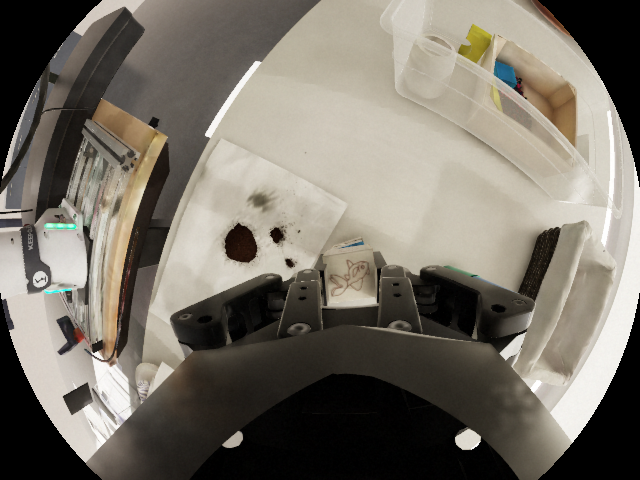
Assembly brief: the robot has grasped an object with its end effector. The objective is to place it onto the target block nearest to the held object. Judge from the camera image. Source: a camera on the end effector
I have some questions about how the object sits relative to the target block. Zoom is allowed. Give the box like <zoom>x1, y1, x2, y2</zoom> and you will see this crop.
<zoom>300, 220, 400, 320</zoom>
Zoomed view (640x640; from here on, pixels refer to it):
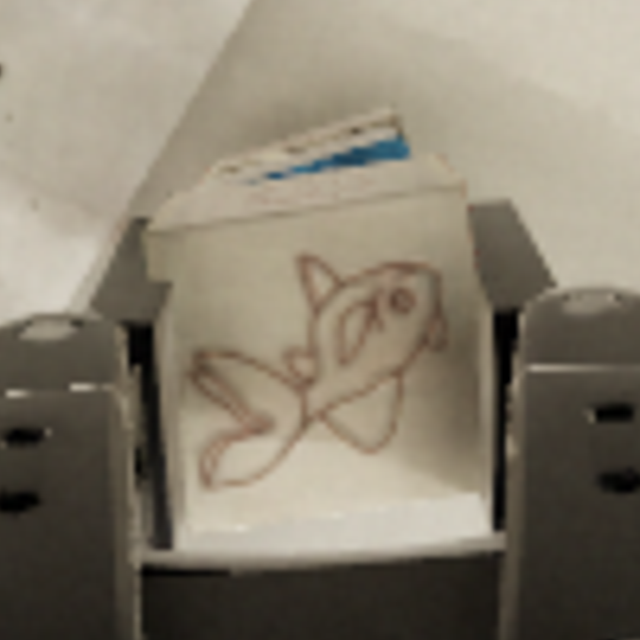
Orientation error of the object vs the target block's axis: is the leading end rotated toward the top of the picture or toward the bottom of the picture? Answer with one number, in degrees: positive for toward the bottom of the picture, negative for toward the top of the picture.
-1
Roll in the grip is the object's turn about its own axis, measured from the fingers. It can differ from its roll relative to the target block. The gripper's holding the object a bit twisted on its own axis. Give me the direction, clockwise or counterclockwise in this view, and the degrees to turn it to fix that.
Clockwise, 6°
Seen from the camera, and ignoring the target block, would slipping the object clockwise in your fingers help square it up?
Yes
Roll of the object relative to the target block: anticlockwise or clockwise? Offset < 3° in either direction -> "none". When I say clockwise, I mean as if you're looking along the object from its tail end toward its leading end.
Clockwise
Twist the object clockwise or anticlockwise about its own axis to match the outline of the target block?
Anticlockwise
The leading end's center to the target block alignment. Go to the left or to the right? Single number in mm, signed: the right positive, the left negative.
0.0
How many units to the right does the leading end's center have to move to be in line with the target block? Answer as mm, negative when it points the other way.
0.0
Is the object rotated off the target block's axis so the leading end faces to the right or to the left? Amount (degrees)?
0°
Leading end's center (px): [324, 303]
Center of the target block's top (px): [325, 279]
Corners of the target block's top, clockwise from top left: [175, 202], [406, 131], [472, 354], [244, 421]
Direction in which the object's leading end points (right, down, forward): [0.13, -0.08, 0.99]
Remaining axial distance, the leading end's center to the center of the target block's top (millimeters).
Can't tell exactly when looking along the axis: roughly 11 to 30 mm. A side view would help.
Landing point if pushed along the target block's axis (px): [324, 277]
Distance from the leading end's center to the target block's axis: 0.2 mm
